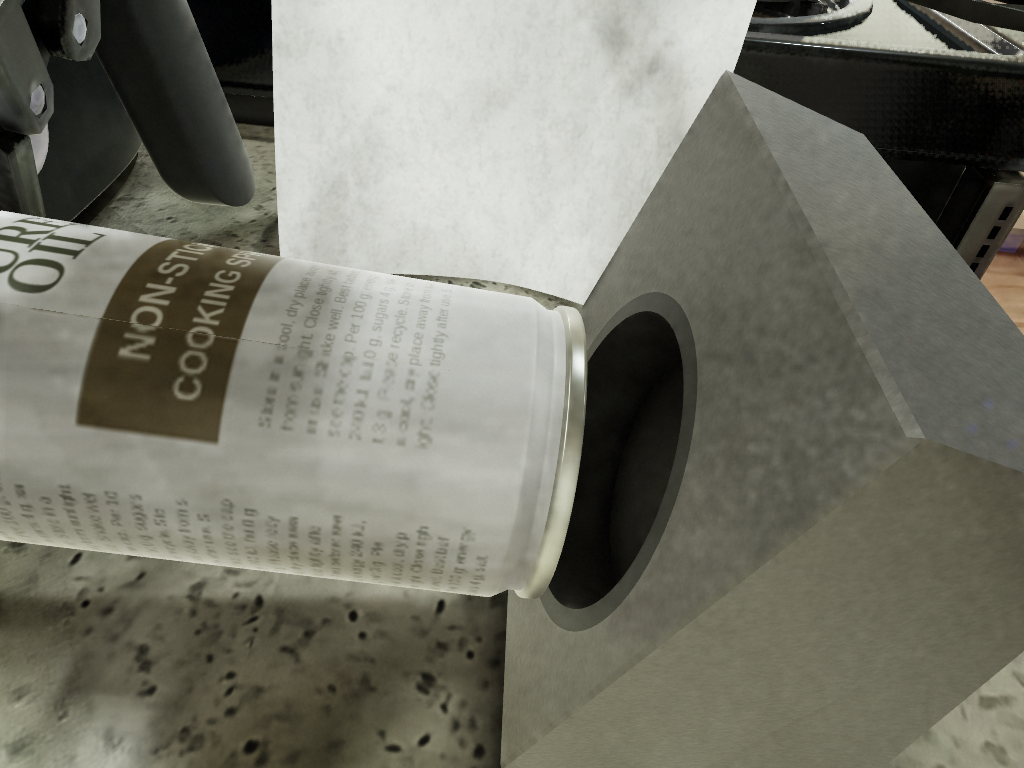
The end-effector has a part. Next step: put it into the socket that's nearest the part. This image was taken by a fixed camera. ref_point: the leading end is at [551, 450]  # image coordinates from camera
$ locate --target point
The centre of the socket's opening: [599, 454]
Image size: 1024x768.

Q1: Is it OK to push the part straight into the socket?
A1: Not yet. Tilt the part's back end 8 degrees up in the image and 8 degrees towards the camera, pivoting on its leading end. Move the part 1.7 mm up in the image and 3.5 mm towards the camera. Then push it straight in.
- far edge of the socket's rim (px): [553, 441]
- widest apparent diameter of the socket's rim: 307 px
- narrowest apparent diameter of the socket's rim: 121 px
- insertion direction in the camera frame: [0.93, 0.29, 0.23]
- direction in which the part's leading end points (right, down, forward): [0.98, 0.15, 0.10]
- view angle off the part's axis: 80 degrees
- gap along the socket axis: 7.7 mm
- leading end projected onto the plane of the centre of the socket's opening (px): [589, 461]
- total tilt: 12 degrees
